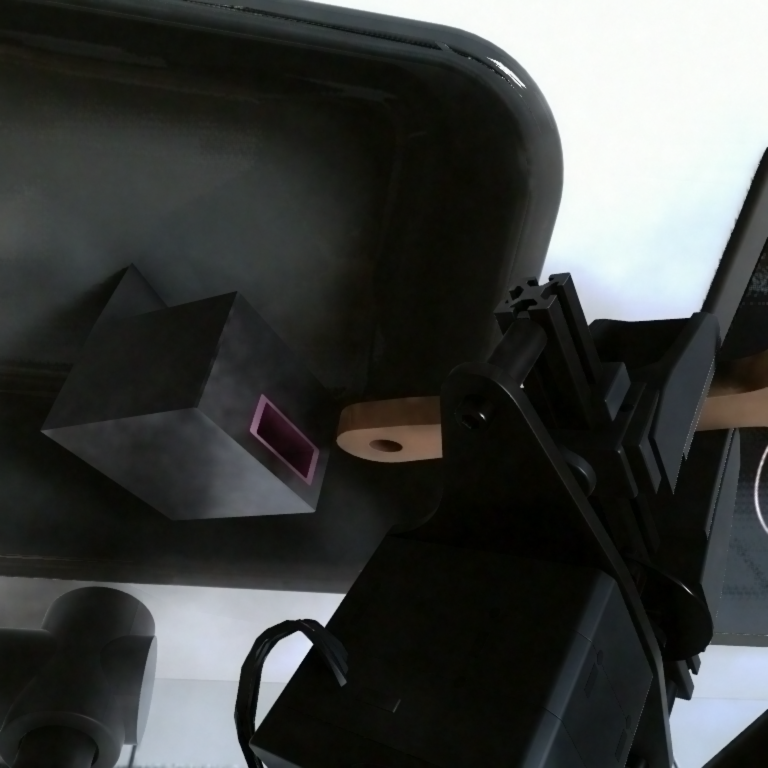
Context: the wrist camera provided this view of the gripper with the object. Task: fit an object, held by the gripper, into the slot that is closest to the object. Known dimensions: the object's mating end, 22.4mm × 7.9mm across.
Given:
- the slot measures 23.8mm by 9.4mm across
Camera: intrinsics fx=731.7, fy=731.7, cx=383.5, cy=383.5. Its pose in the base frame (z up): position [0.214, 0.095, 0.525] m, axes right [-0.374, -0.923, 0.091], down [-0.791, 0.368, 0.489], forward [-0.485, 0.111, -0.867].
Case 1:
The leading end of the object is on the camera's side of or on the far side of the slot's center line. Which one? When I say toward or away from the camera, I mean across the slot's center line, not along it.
far side
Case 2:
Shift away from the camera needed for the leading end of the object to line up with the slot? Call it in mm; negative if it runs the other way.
-14
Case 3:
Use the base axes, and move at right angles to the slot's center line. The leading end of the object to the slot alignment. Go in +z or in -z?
+z
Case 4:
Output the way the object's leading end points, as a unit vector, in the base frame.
[-0.04, 0.88, -0.47]
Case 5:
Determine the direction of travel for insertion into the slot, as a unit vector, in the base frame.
[0.00, 0.91, -0.42]
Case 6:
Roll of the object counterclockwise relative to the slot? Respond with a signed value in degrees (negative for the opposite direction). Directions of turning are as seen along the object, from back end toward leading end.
8
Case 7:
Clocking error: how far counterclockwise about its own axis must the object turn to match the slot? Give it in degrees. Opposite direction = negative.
-8
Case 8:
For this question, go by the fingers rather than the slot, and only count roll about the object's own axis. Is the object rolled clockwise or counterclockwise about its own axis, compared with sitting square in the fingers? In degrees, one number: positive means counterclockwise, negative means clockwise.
26
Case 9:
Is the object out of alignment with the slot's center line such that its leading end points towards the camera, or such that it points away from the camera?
away
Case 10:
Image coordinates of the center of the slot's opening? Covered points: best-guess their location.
(286, 441)
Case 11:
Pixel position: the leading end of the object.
(345, 437)
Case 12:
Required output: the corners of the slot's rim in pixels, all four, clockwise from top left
(266, 401), (314, 448), (306, 478), (256, 432)
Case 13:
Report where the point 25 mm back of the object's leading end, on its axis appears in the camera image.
(426, 428)
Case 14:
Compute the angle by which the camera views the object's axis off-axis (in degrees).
55
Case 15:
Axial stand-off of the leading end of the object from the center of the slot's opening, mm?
10 mm
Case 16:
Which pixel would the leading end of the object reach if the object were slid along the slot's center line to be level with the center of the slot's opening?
(316, 440)
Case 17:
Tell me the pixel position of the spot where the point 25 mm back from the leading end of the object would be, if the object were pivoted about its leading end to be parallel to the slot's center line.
(428, 427)
